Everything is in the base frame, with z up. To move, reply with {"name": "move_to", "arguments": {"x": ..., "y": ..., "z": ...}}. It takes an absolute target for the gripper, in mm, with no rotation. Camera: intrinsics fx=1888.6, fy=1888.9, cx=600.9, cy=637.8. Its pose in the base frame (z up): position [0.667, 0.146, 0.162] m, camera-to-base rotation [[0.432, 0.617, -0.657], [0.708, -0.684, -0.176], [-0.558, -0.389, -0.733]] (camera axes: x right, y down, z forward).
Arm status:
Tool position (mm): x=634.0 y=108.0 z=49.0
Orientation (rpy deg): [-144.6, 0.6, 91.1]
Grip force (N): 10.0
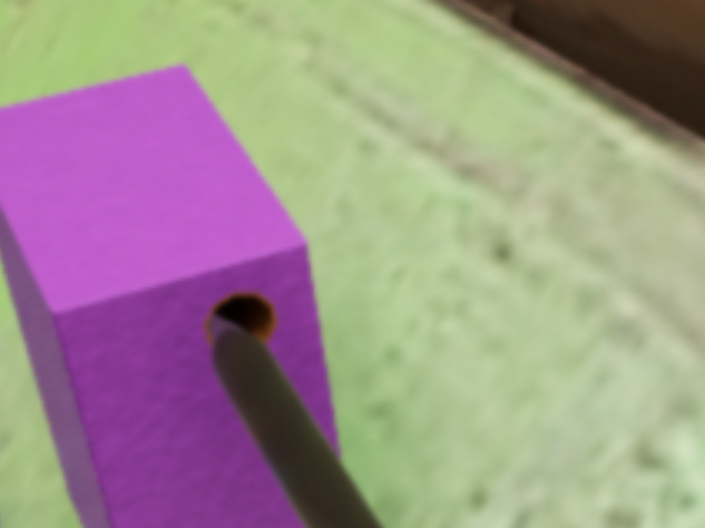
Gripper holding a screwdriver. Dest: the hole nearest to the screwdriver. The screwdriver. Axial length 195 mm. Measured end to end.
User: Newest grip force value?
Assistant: 10.0 N
